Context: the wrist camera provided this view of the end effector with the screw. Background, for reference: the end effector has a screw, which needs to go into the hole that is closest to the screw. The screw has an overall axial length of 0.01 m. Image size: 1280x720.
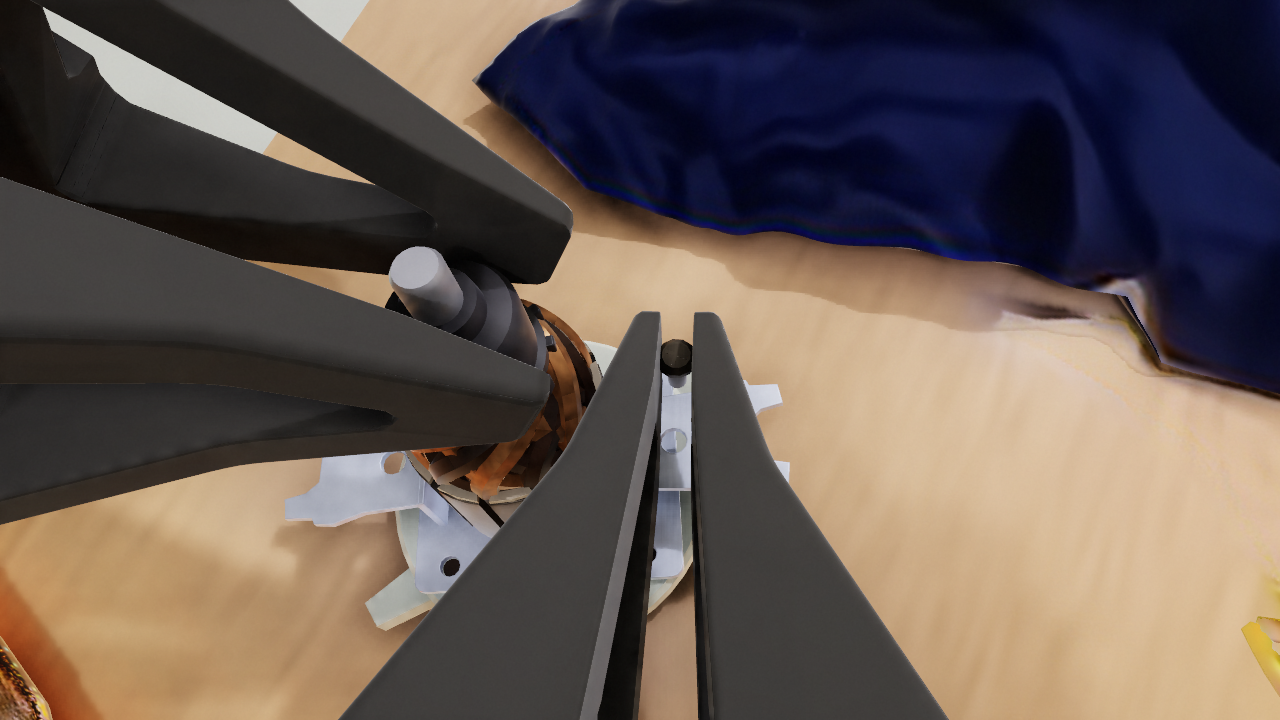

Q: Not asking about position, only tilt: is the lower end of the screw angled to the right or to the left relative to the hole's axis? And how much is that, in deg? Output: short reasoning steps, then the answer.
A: Lower end at (677,380)
10 mm back along its center line: (676,354)
If it were straight, that would be at (671,350)
The difference has a component of 3.4 px to the right
At about 7.3 px/mm, that's 3.4 / 7.3 = 0.5 mm
Its tail end leans asin(0.5 / 10) = 3° that way, so its lower end points to the left
=> 3 deg left

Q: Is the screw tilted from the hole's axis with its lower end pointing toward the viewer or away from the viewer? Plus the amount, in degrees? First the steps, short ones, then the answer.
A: Lower end at (677,380)
10 mm back along its center line: (676,354)
If it were straight, that would be at (671,350)
The difference has a component of 4.5 px toward the viewer
At about 6.52 px/mm, that's 4.5 / 6.52 = 0.7 mm
Its tail end leans asin(0.7 / 10) = 4° that way, so its lower end points away from the viewer
=> 4 deg away

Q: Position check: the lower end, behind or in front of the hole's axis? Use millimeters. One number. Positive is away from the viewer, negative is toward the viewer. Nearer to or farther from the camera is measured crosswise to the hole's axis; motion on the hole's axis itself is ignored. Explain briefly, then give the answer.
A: Lower end at (677,380), hole at (673,440)
Gap along the axis ≈ 12.8 mm
Pushed straight in, it lands at (683,413)
Its miss has a component of 24.2 px away from the viewer
Scale that way ≈ 5.86 px/mm
Offset = 24.2 / 5.86 = 4.1 mm
=> 4.1

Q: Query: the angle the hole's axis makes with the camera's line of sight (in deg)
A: 21

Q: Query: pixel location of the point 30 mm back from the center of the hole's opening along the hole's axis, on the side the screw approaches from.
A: (654,357)
